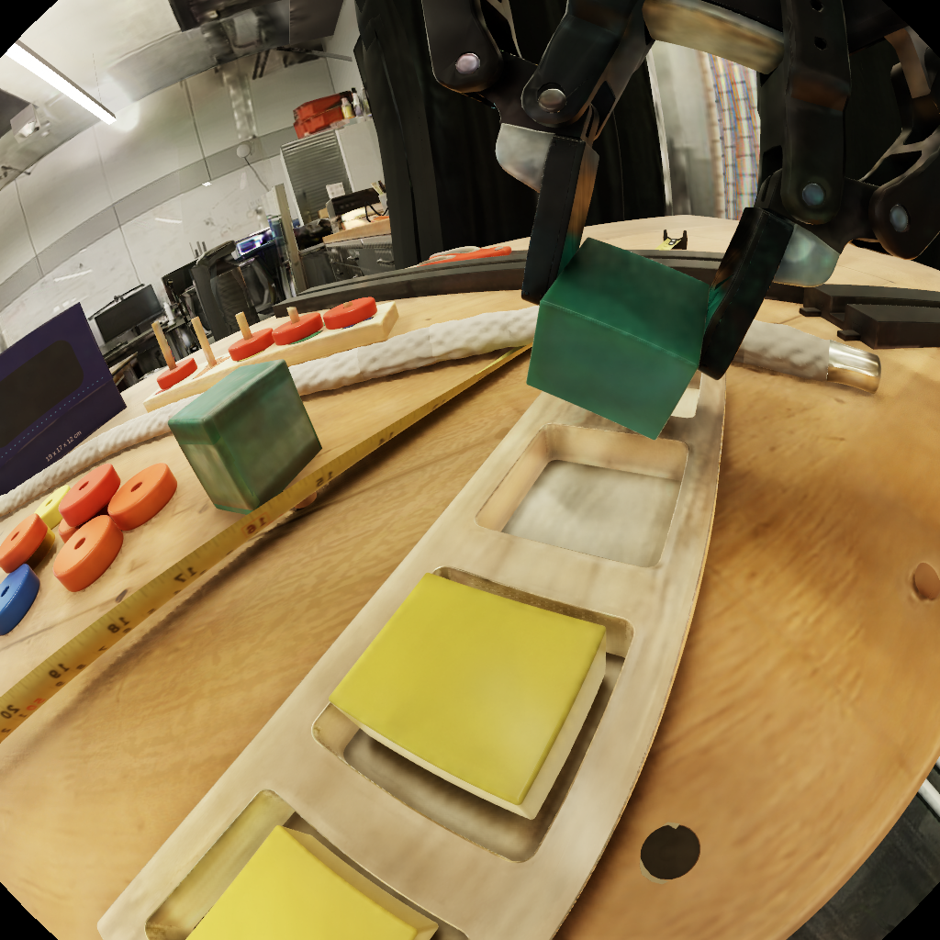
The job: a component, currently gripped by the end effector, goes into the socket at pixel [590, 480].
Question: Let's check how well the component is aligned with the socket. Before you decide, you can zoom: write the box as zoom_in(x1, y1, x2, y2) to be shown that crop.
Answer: zoom_in(320, 220, 760, 660)
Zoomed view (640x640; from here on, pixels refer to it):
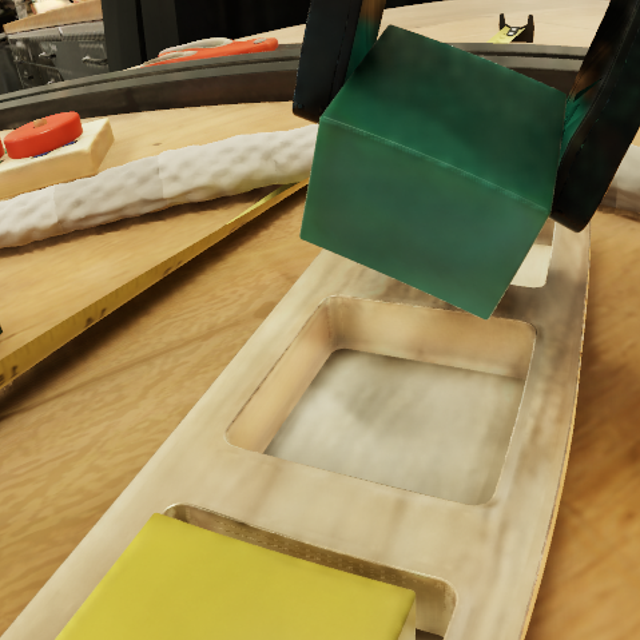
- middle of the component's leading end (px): [421, 213]
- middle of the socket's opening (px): [393, 379]
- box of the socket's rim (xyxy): [216, 294, 539, 510]
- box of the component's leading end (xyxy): [296, 129, 521, 323]
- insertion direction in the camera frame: [0.21, 0.79, 0.58]
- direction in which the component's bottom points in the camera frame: [-0.02, 0.52, 0.85]
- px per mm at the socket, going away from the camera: 4.3
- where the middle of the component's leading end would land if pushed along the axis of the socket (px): [424, 283]
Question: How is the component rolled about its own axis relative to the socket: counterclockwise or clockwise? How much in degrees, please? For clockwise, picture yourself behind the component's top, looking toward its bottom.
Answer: counterclockwise, 1 deg
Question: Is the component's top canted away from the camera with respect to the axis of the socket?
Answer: no
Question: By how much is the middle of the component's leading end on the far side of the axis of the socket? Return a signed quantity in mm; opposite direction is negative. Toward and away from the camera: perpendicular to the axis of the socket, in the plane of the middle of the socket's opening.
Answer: 26.9
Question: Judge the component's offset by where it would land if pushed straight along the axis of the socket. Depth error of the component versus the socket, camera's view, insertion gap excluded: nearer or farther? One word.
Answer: farther
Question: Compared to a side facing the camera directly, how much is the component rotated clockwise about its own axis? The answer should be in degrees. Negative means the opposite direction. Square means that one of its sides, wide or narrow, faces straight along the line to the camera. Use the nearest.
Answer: 2
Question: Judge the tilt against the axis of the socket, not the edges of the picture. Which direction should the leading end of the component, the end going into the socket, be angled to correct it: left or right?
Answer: right
